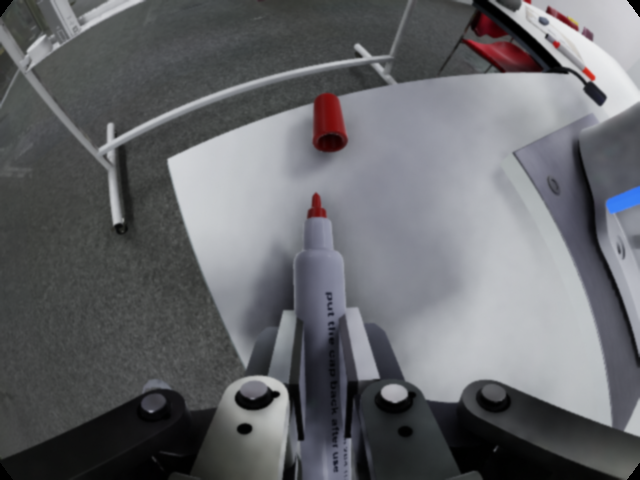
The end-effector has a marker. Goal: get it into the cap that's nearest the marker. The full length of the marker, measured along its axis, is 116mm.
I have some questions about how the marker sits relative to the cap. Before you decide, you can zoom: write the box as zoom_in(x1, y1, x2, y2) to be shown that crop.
zoom_in(200, 50, 400, 250)
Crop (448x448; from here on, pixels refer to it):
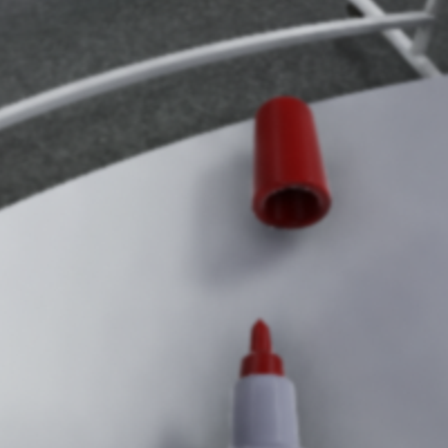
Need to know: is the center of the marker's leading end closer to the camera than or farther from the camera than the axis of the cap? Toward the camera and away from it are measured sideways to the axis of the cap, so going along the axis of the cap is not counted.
Closer
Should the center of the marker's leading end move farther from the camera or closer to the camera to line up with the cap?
Farther
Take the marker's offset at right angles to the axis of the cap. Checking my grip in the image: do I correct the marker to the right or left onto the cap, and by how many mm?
Right, 7.1 mm
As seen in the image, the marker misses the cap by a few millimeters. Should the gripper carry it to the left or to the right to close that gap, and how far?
To the right, 7.1 mm
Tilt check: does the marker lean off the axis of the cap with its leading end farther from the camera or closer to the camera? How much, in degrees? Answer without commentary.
0 degrees
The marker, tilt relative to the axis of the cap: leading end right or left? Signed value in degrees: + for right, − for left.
0
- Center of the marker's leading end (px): x=259, y=317
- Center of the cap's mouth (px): x=291, y=208
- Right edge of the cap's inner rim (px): x=320, y=206
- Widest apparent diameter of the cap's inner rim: 58 px
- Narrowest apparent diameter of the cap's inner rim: 35 px
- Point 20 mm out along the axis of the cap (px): x=298, y=293
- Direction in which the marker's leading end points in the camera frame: [-0.04, -0.95, 0.30]
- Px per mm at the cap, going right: 5.0
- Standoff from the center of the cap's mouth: 28.3 mm
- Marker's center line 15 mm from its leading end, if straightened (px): x=263, y=401
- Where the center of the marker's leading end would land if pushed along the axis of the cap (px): x=254, y=189
